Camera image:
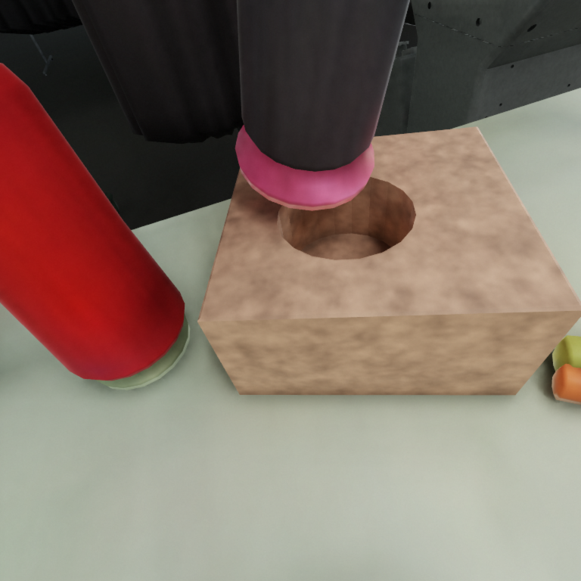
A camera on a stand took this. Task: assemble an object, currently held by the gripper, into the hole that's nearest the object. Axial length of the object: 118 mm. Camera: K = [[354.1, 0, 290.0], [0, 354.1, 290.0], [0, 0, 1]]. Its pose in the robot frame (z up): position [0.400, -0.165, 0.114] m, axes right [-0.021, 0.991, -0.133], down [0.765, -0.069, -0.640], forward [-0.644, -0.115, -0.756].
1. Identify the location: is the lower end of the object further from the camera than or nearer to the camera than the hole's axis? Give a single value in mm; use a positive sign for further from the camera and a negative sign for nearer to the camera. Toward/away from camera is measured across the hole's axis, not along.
10.6
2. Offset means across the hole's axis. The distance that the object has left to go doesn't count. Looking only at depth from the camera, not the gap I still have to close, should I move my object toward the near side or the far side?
Toward the near side.
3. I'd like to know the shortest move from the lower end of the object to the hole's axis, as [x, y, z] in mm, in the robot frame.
[10.6, 10.8, 0.0]
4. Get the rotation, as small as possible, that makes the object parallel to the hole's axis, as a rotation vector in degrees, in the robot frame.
[13, -13, 0]
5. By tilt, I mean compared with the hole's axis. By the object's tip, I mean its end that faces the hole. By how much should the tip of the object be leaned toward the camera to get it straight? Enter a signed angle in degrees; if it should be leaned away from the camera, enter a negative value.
14°
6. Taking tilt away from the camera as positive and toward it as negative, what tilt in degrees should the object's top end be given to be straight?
+14°
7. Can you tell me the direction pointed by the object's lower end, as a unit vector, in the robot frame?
[-0.23, -0.22, -0.95]
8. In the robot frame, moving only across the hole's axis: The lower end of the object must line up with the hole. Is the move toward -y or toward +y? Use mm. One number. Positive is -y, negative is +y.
-10.8
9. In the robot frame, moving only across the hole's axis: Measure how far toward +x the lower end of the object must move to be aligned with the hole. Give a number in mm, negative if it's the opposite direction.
10.6
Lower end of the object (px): (304, 159)
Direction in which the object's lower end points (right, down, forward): [-0.09, 0.45, 0.89]
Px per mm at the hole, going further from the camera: 2.0
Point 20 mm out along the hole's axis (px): (342, 152)
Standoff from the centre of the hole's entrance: 13.1 mm
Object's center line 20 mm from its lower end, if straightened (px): (296, 88)
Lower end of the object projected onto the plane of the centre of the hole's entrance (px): (308, 196)
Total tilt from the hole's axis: 19 deg
